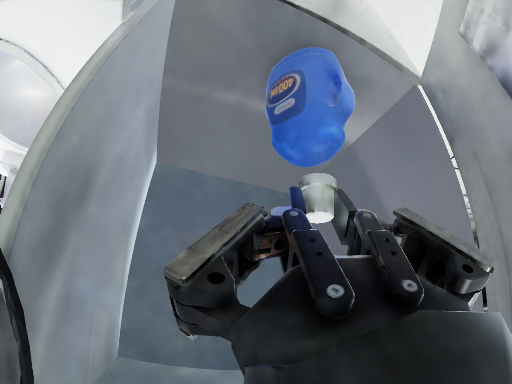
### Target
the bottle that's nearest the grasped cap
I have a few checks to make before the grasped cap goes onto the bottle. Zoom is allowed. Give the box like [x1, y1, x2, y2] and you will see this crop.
[280, 130, 380, 230]
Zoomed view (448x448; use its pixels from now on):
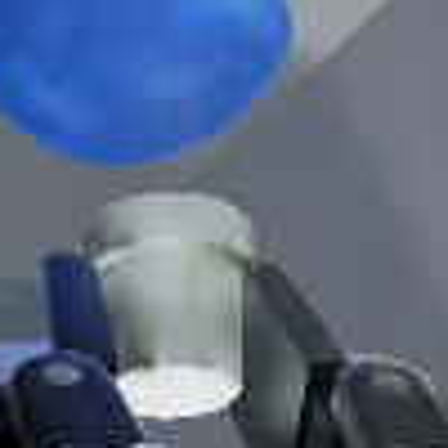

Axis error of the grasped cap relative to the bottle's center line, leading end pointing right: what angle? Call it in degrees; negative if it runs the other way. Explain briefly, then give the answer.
Leading end at (165, 235)
20 mm back along its center line: (171, 362)
If it were straight, that would be at (173, 361)
The difference has a component of 2.5 px left
At about 7.16 px/mm, that's 2.5 / 7.16 = 0.3 mm
Its tail end leans asin(0.3 / 20) = 1° that way, so its leading end points right
Answer: 1

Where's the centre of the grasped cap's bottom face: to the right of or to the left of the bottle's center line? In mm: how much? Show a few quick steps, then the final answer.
Leading end at (165, 235), bottle at (147, 138)
Gap along the axis ≈ 14.8 mm
Pushed straight on, it lands at (159, 152)
Its miss has a component of 10.7 px right
Scale that way ≈ 6.54 px/mm
Offset = 10.7 / 6.54 = 1.6 mm
Answer: Right, 1.6 mm

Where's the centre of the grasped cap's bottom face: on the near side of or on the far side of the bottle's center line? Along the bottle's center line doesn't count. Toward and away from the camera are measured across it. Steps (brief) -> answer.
Leading end at (165, 235), bottle at (147, 138)
Gap along the axis ≈ 14.8 mm
Pushed straight on, it lands at (159, 152)
Its miss has a component of 14.3 px to the far side
Scale that way ≈ 3.73 px/mm
Offset = 14.3 / 3.73 = 3.8 mm
Answer: Far side
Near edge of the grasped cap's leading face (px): (163, 190)
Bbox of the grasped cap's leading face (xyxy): [79, 190, 251, 275]
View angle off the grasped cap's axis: 61 degrees
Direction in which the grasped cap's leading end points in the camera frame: [0.07, -0.89, 0.45]
